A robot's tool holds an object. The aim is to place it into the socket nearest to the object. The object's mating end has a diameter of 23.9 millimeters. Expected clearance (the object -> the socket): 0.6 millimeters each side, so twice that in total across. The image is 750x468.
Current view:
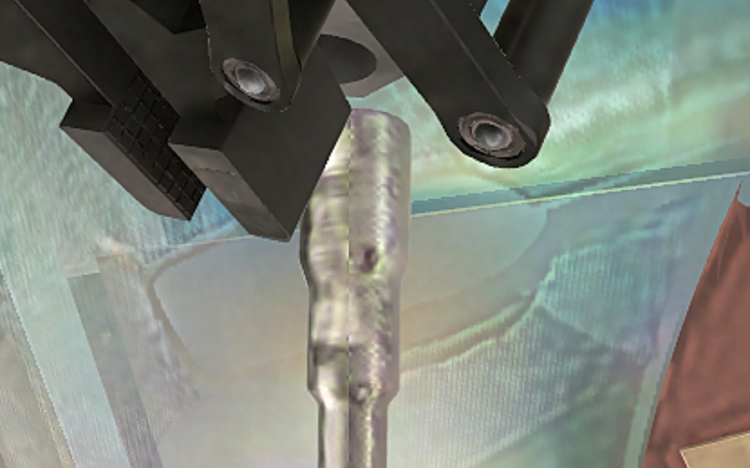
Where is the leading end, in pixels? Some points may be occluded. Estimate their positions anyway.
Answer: [355, 133]
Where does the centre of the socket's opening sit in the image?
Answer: [320, 60]
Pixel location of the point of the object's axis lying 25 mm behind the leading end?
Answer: [354, 246]
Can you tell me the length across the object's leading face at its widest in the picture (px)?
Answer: 111
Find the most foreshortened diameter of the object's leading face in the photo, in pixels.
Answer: 51
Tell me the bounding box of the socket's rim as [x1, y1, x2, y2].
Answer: [262, 33, 377, 84]
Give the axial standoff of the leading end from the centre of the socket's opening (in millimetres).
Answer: 15.6
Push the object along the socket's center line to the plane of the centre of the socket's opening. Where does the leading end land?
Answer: [361, 59]
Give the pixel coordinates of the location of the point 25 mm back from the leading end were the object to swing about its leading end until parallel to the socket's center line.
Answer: [346, 249]
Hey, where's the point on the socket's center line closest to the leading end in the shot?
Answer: [314, 133]
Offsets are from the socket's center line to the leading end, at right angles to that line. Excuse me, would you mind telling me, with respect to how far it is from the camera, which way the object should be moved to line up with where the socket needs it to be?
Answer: Farther from the camera
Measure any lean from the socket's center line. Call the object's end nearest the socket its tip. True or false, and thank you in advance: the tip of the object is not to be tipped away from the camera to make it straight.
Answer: True
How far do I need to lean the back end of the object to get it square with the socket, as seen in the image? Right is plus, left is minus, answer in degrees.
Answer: -3°
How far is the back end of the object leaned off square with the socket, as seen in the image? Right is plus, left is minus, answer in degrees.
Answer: 3°
